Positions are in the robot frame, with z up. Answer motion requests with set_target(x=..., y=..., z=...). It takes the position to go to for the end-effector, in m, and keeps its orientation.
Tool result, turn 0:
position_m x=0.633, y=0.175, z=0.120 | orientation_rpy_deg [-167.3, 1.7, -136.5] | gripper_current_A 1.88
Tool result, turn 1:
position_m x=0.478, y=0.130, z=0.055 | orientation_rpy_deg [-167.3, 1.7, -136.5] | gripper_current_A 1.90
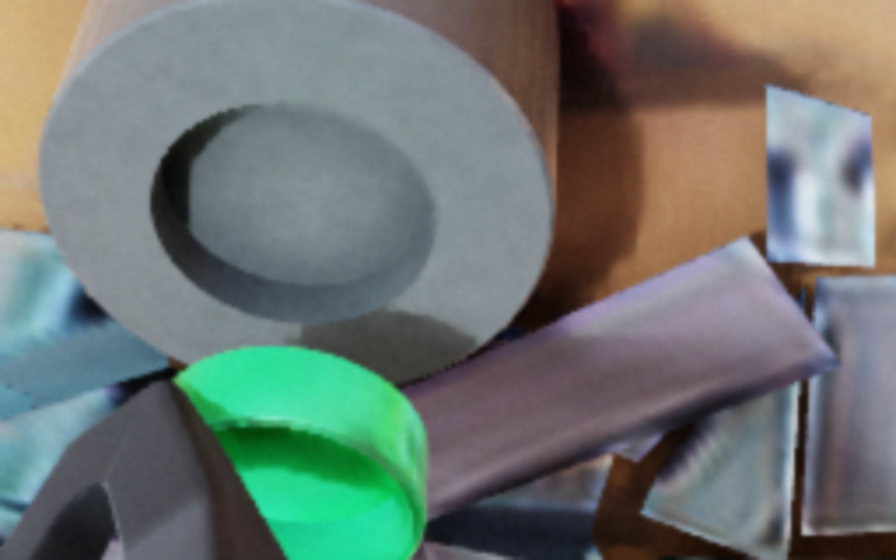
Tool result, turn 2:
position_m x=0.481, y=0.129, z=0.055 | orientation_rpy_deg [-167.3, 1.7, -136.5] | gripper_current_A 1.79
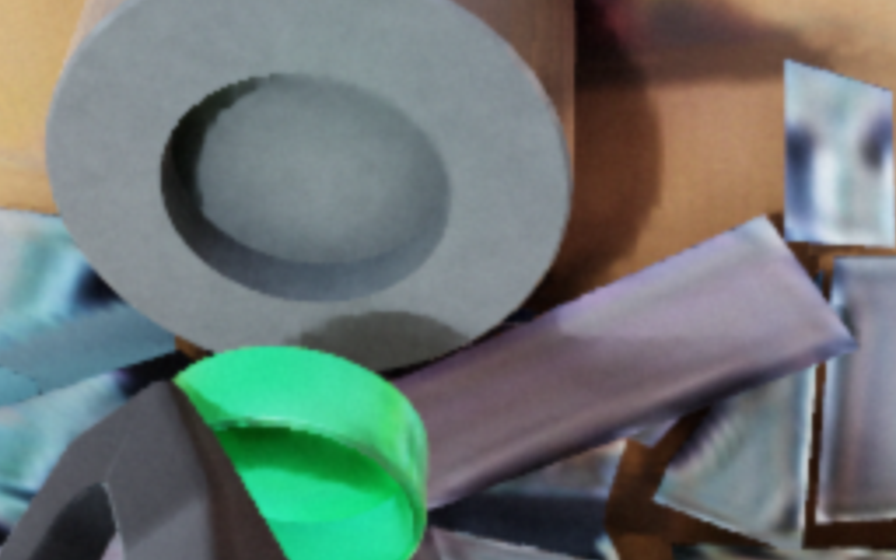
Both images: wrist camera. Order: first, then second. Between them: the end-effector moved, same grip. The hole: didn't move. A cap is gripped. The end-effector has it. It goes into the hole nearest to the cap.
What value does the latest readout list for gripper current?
1.79 A

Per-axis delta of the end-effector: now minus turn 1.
x=0.003, y=-0.001, z=0.000

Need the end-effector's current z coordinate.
0.055

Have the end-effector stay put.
set_target(x=0.481, y=0.129, z=0.055)
